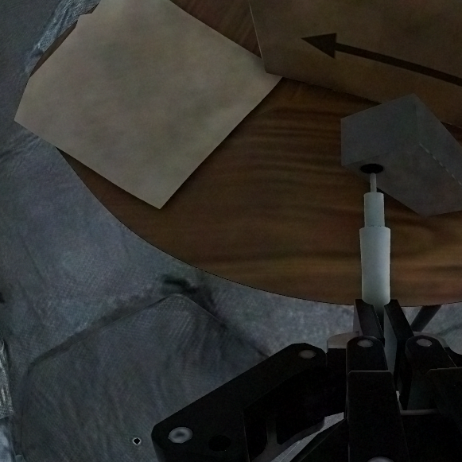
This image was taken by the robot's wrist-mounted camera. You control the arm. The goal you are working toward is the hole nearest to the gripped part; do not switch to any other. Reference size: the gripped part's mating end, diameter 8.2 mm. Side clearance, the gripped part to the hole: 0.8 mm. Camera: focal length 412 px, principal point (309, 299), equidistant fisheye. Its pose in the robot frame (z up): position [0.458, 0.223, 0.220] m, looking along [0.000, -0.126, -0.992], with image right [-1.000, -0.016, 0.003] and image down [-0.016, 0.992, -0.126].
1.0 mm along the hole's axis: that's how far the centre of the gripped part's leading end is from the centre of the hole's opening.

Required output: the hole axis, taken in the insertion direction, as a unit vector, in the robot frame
[0.00, -1.00, 0.00]

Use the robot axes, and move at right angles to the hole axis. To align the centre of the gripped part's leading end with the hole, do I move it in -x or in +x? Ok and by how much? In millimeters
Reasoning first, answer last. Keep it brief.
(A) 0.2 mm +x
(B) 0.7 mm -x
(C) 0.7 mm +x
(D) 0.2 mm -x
Move right ≈ -0.4 mm, along [-0.99, 0.00, 0.16]
Move away from the camera ≈ -1.8 mm, along [-0.16, 0.00, -0.99]
x: -0.4 × -0.99 + -1.8 × -0.16 = 0.7 mm
So: C

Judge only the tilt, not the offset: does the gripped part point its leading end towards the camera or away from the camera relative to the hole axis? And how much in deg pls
towards, 5°

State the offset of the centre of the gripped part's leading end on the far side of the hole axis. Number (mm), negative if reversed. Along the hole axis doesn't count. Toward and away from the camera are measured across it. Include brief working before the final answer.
Leading end at (372, 172), hole at (371, 168)
Gap along the axis ≈ 1.0 mm
Pushed straight in, it lands at (372, 170)
Its miss has a component of 1.8 px away from the camera
Scale that way ≈ 0.98 px/mm
Offset = 1.8 / 0.98 = 1.8 mm
So: 1.8
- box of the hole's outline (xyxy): [360, 163, 383, 173]
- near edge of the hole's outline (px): (371, 163)
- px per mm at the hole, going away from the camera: 1.0
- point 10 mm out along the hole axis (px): (372, 190)
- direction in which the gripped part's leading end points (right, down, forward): [0.00, -1.00, 0.05]
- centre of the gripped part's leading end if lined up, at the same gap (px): (371, 171)
